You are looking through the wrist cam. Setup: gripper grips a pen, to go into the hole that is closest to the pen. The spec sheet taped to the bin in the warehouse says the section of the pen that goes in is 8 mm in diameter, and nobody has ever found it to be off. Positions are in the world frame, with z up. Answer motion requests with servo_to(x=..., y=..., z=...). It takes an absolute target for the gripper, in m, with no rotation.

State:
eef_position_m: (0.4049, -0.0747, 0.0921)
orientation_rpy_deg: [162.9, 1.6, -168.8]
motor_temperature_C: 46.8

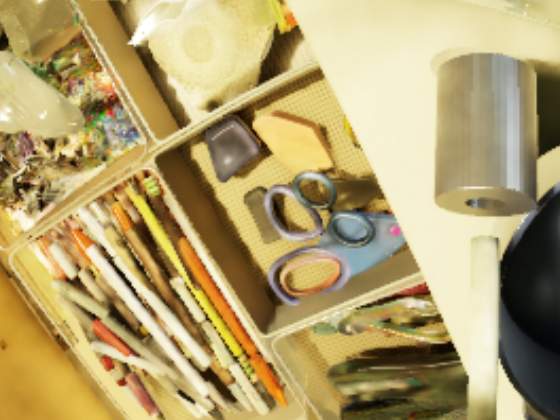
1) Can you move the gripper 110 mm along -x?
servo_to(x=0.2949, y=-0.0747, z=0.0921)
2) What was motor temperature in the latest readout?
46.8 C
